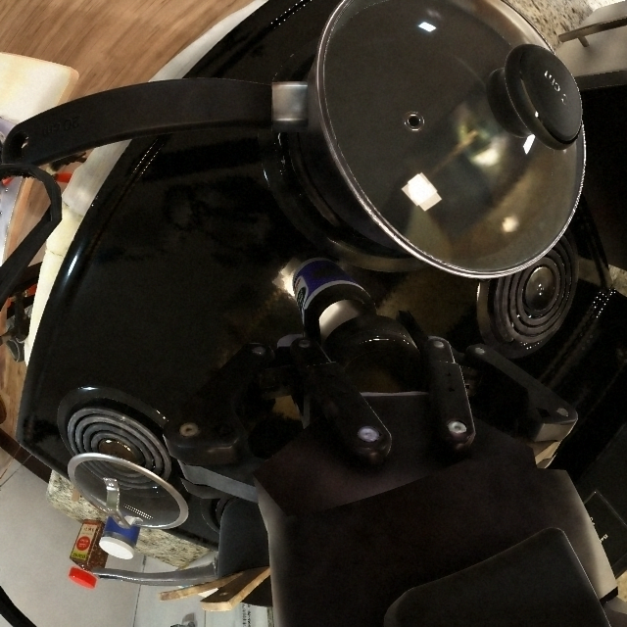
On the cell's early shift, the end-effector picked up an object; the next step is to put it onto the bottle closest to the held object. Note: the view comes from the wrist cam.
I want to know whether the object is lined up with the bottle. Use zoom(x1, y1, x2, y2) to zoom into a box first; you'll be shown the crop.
zoom(290, 260, 450, 420)
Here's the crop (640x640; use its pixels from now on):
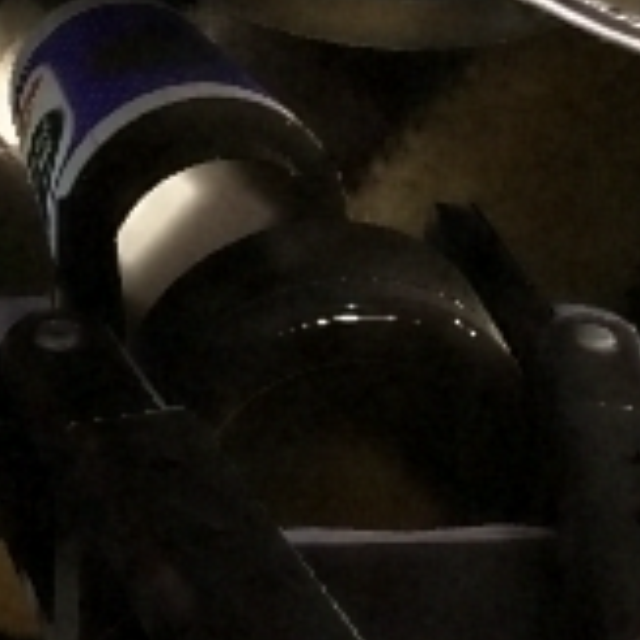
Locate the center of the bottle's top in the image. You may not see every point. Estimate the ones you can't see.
[225, 272]
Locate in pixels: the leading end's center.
[308, 385]
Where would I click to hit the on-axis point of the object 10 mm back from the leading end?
[325, 436]
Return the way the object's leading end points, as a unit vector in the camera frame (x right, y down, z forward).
[-0.04, -0.45, 0.89]
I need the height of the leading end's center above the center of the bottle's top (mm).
34
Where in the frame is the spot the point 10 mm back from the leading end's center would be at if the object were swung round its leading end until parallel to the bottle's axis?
[335, 427]
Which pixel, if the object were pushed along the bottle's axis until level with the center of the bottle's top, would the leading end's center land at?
[237, 271]
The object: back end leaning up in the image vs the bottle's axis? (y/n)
No
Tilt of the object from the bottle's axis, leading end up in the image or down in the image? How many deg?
6° up
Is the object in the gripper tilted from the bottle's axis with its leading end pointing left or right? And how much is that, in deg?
6° right
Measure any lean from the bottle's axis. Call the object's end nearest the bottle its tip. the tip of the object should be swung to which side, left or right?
left
